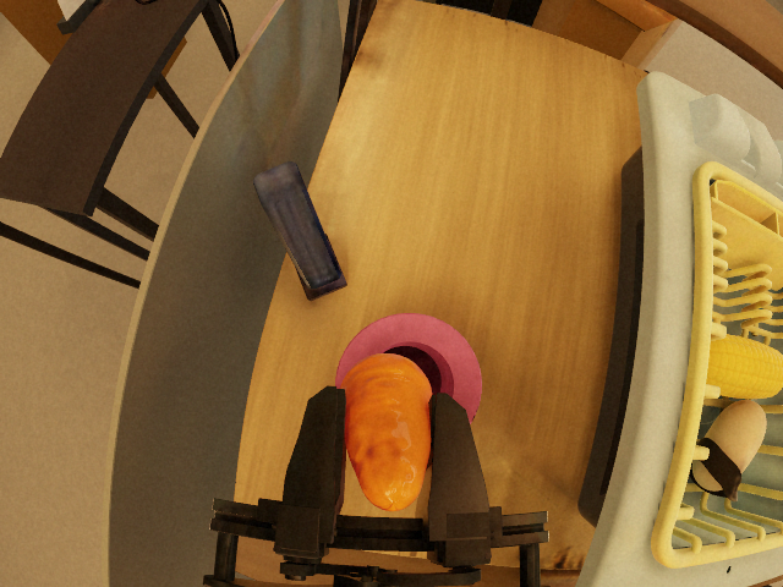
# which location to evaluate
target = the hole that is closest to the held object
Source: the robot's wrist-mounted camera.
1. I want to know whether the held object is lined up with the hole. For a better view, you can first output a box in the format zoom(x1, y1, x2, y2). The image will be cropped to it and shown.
zoom(280, 210, 630, 560)
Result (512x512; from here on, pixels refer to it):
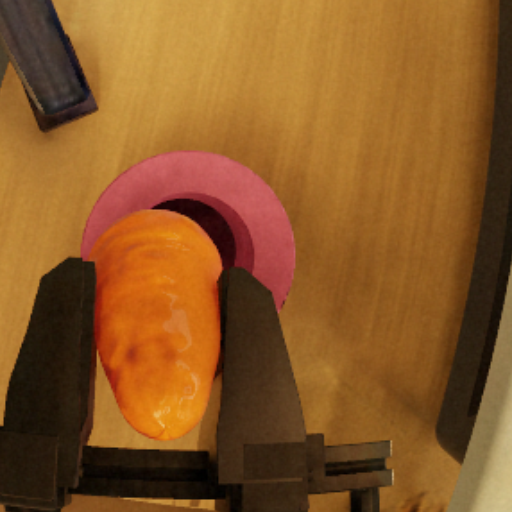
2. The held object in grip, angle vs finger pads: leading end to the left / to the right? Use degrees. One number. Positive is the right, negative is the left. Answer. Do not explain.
-1
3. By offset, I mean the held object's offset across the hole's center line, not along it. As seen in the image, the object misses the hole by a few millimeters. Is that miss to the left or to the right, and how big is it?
To the left, 10 mm
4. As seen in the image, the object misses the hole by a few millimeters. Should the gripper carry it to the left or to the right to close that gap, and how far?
To the right, 10 mm
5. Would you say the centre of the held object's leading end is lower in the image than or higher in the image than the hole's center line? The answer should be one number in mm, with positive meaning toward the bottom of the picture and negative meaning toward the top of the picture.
+1
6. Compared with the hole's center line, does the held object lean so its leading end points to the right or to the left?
Left
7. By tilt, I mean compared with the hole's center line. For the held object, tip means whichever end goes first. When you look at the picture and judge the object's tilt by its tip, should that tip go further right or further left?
The tip should go further right.
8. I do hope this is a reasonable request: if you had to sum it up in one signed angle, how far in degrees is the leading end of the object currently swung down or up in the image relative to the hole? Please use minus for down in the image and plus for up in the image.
+25°
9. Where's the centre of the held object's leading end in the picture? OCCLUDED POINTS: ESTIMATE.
(153, 264)
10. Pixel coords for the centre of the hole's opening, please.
(189, 257)
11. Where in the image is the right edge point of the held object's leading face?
(215, 262)
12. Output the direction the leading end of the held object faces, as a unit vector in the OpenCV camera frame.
[-0.05, -0.25, 0.97]
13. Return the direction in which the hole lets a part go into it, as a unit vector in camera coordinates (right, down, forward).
[-0.02, 0.18, 0.98]
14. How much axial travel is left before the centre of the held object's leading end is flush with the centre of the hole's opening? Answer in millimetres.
Hard to tell from nearly end-on: roughly 8 to 25 mm. A look from the side would settle it.
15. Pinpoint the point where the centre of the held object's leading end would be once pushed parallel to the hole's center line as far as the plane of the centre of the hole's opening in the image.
(153, 261)
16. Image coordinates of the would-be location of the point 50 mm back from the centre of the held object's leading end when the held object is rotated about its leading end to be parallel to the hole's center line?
(153, 283)
